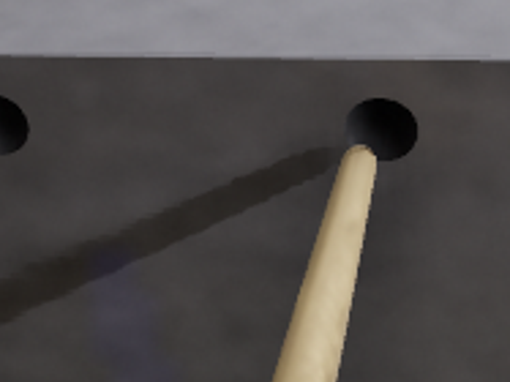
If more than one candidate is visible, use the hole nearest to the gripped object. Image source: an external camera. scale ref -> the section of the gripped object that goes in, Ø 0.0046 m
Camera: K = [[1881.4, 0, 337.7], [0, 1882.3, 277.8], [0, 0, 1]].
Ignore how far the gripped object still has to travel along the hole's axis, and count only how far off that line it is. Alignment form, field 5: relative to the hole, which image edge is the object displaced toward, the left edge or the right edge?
Left edge
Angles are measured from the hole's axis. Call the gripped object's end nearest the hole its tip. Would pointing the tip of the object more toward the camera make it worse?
No
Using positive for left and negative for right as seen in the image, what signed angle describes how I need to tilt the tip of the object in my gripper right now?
2.4°
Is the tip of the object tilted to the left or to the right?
The tip is tilted to the right.
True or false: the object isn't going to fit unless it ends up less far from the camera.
True
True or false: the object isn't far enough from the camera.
False
